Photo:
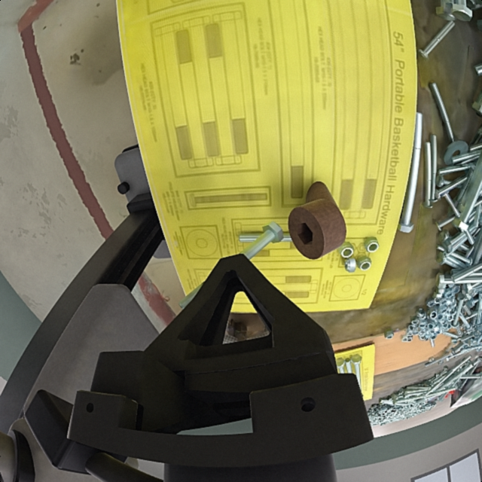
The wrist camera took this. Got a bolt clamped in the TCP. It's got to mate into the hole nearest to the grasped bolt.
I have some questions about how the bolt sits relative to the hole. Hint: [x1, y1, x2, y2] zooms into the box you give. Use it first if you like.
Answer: [230, 170, 350, 290]
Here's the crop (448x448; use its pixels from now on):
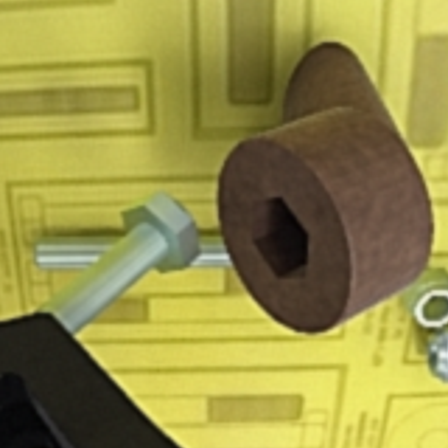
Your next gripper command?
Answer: Tilt the bolt's tail end 16.2° up in the image and 3.7° farther from the camera, pivoting on its leading end. Shift the bolt 9.4 mm down in the image and 9.2 mm closer to the camera. Then slide it straight in.
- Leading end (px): (172, 223)
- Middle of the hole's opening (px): (279, 238)
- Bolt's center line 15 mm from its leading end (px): (113, 273)
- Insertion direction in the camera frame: [0.87, -0.34, 0.35]
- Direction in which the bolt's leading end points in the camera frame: [0.71, -0.57, 0.40]
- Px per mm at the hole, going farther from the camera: 3.4
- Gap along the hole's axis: 13.1 mm
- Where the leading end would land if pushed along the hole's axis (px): (231, 199)
